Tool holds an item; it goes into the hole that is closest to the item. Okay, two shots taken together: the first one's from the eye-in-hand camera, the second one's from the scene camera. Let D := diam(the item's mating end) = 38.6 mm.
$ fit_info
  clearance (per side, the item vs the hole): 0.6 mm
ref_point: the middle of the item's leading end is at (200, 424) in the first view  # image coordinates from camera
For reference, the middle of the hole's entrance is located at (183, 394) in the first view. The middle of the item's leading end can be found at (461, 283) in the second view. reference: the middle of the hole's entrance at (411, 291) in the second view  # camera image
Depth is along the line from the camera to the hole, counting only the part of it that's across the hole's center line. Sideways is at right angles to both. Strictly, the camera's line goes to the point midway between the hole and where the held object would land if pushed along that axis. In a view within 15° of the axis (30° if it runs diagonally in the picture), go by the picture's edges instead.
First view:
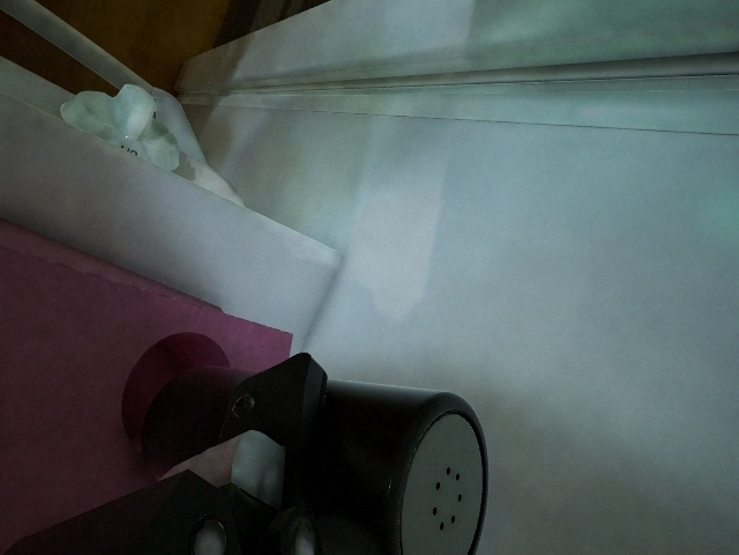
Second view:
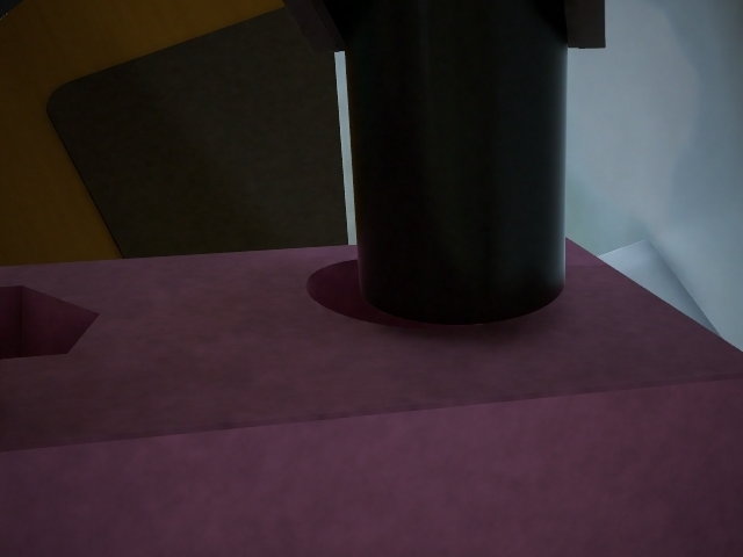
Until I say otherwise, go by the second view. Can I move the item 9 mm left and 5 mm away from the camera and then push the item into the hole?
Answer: Not yet. Swing the item's back end 6.0° right and 4.1° away from the camera, pivoting on its leading end. Then make that move, and push it straight in.
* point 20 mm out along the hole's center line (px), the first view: (225, 401)
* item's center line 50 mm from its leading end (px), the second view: (455, 19)
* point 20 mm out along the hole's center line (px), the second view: (419, 189)
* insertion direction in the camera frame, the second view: [-0.07, 0.94, 0.32]
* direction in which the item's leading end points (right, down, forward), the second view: [0.04, 0.92, 0.39]
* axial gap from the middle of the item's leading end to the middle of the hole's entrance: 4 mm
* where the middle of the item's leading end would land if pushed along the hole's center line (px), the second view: (460, 304)
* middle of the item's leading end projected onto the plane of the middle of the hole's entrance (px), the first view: (192, 423)

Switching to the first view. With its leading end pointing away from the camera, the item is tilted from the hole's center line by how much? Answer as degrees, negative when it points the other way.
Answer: +7.1

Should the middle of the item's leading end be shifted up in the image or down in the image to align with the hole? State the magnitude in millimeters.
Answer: up, 8 mm

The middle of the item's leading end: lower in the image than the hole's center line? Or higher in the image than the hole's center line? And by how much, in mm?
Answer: lower, 8 mm
